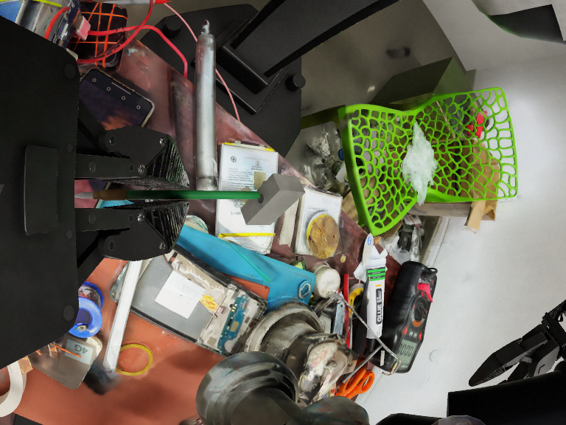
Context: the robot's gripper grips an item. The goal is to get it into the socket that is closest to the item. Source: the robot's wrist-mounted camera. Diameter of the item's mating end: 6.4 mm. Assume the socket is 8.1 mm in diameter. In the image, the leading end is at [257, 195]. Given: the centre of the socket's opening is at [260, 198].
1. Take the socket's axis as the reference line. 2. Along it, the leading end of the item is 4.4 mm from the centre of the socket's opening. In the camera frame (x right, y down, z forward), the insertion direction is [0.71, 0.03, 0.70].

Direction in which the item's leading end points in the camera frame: [0.71, -0.03, 0.70]
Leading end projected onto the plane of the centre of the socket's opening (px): [261, 195]
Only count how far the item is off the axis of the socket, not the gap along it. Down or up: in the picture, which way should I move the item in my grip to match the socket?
down
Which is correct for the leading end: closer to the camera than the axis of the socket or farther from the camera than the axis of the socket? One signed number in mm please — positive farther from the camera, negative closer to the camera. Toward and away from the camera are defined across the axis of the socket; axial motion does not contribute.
-2
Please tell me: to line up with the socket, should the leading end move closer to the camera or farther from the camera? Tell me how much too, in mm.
Farther, 2 mm
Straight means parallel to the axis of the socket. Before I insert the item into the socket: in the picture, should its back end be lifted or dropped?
Lifted
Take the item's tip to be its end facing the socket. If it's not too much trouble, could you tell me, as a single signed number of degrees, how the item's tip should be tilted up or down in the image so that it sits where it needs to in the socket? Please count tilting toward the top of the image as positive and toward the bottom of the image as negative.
-3.3°
